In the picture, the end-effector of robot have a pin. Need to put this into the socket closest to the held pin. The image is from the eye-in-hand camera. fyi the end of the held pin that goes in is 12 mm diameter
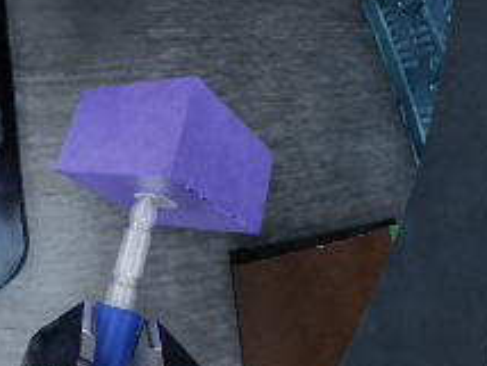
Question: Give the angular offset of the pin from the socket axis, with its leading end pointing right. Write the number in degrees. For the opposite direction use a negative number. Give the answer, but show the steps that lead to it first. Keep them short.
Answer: Leading end at (147, 197)
50 mm back along its center line: (120, 301)
If it were straight, that would be at (117, 301)
The difference has a component of 3.0 px right
At about 2.33 px/mm, that's 3.0 / 2.33 = 1.3 mm
Its tail end leans asin(1.3 / 50) = 1° that way, so its leading end points left
Answer: -1

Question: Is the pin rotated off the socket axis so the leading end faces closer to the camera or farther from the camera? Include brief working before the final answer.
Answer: If it were straight, the pin would be seen about 77° from end-on
It's seen about 70° from end-on
Its tail end leans 77 - 70 = 7° closer to the camera, so its leading end points farther from the camera
Answer: Farther

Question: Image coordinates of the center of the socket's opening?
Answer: (155, 200)

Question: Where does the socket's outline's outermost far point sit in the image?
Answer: (154, 204)

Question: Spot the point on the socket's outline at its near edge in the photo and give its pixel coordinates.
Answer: (156, 196)

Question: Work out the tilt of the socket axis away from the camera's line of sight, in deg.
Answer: 77°

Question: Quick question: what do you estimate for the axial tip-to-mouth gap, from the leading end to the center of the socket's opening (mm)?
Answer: 0.8 mm

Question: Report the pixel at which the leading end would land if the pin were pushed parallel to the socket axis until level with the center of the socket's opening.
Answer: (148, 196)
